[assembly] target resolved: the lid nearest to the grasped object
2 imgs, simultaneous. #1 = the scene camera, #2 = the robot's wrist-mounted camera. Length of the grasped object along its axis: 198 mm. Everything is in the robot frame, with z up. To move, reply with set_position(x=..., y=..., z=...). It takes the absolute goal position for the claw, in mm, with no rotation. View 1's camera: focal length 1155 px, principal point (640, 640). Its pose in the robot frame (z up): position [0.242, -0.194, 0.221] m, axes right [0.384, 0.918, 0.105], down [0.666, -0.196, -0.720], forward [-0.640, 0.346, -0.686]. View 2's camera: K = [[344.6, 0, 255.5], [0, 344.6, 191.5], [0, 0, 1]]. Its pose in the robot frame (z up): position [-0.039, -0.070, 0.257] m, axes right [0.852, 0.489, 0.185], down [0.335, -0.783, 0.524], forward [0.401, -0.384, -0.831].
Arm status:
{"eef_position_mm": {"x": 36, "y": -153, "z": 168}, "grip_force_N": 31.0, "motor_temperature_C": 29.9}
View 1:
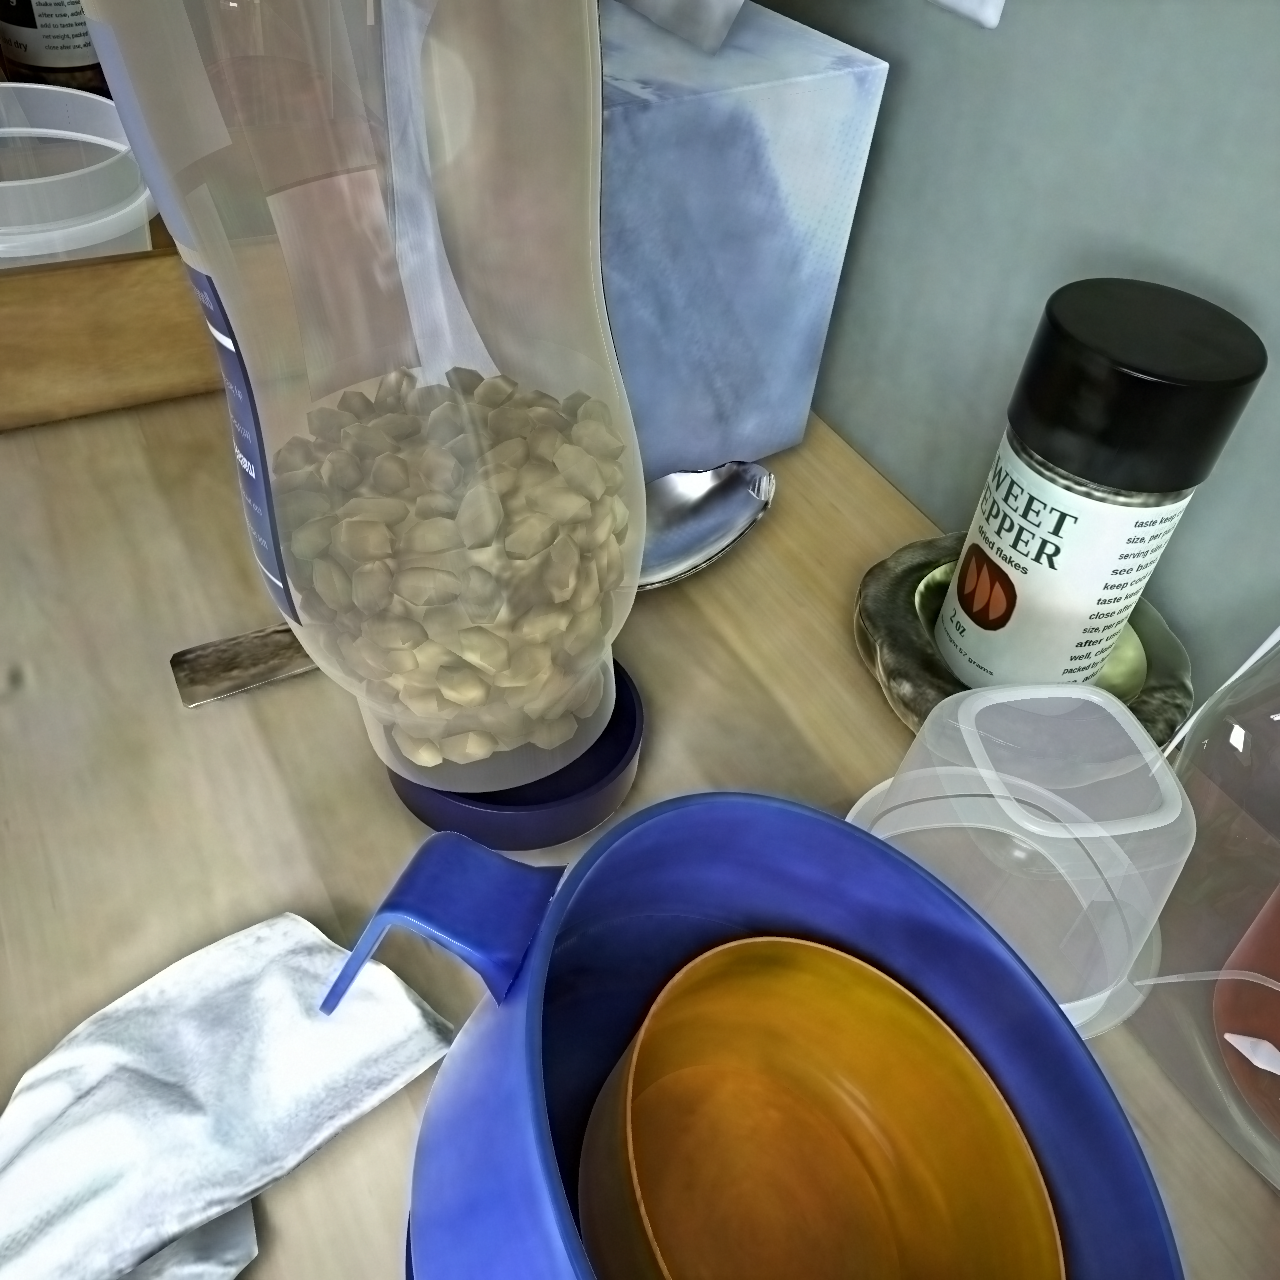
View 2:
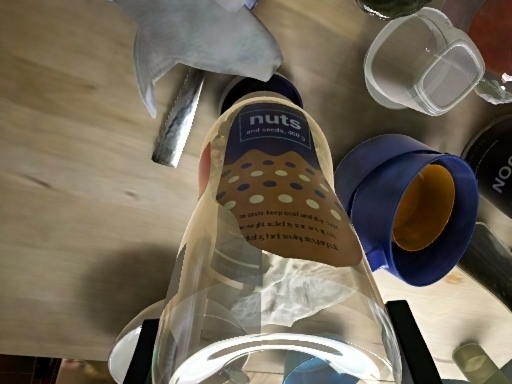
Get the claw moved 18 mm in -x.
set_position(x=18, y=-153, z=168)
